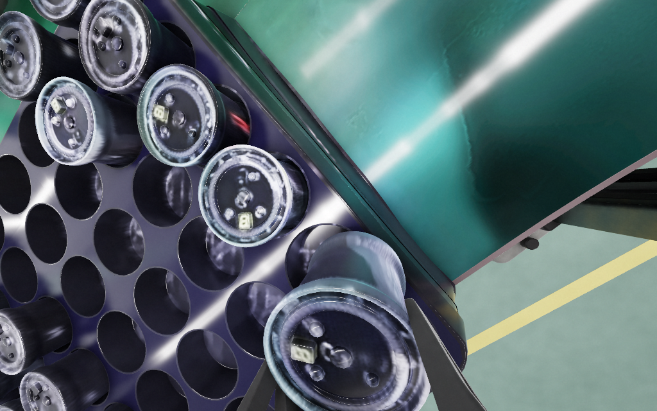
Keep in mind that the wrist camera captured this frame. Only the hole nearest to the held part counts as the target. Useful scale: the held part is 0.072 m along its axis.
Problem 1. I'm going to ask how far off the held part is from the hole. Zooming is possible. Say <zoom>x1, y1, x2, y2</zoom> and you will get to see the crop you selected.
<zoom>270, 181, 500, 411</zoom>
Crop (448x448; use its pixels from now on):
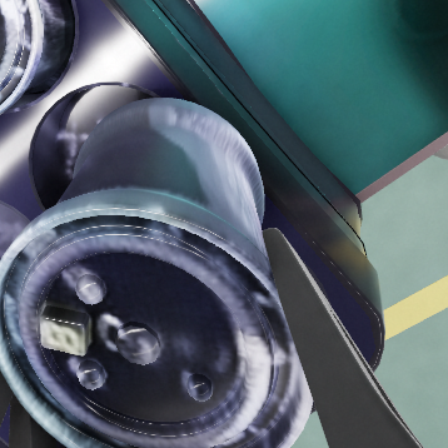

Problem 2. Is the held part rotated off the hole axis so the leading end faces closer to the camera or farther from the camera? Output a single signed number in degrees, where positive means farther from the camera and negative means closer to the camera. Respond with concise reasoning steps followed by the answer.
Leading end at (166, 181)
50 mm back along its center line: (149, 278)
If it were straight, that would be at (152, 260)
The difference has a component of 18.7 px farther from the camera
At about 3.38 px/mm, that's 18.7 / 3.38 = 5.5 mm
Its back end leans asin(5.5 / 50) = 6° that way, so its leading end points closer to the camera
=> -6

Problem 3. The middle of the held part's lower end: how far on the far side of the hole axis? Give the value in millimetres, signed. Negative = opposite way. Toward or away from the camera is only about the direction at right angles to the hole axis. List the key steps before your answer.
Leading end at (166, 181), hole at (110, 169)
Gap along the axis ≈ 7.5 mm
Pushed straight in, it lands at (167, 173)
Its miss has a component of 17.1 px closer to the camera
Scale that way ≈ 2.25 px/mm
Offset = 17.1 / 2.25 = 7.6 mm
=> -7.6
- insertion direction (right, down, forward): [0.20, -0.09, 0.98]
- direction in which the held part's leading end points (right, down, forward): [0.22, -0.19, 0.96]
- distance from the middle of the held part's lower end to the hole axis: 24.0 mm
